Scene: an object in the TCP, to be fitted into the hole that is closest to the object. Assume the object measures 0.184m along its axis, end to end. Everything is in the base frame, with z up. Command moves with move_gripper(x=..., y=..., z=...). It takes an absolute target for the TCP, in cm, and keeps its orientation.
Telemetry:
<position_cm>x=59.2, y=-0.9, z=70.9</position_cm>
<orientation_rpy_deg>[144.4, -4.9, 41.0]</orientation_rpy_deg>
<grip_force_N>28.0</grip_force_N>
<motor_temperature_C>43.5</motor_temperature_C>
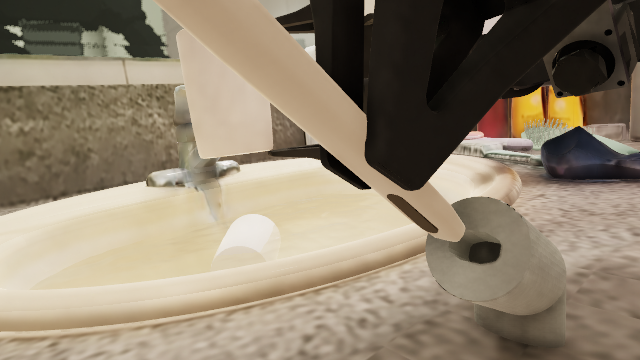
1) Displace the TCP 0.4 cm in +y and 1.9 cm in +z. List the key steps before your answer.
Now at x=59.2, y=-0.9, z=70.9
Move by x=0.0, y=0.4, z=1.9
x: 59.2 + 0.0 = 59.2
y: -0.9 + 0.4 = -0.5
z: 70.9 + 1.9 = 72.8
Answer: move_gripper(x=59.2, y=-0.5, z=72.8)
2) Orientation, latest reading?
[144.4, -4.9, 41.0]
